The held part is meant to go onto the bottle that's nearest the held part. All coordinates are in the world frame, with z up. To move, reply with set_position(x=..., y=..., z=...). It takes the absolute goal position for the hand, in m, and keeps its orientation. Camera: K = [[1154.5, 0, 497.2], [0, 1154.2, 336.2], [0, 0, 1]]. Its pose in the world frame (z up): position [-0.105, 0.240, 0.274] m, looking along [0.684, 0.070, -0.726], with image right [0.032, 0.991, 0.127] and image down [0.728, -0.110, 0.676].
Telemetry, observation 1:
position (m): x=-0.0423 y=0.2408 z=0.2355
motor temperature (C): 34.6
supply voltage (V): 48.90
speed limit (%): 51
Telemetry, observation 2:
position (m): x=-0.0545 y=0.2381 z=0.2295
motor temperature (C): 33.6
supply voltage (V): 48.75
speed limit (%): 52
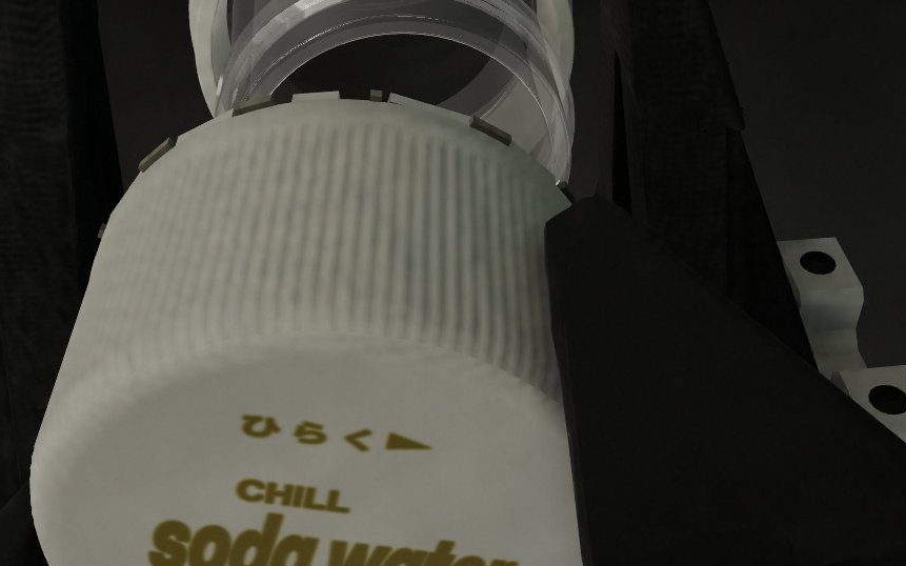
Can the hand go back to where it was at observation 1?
set_position(x=-0.0423, y=0.2408, z=0.2355)

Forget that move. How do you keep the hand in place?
set_position(x=-0.0545, y=0.2381, z=0.2295)
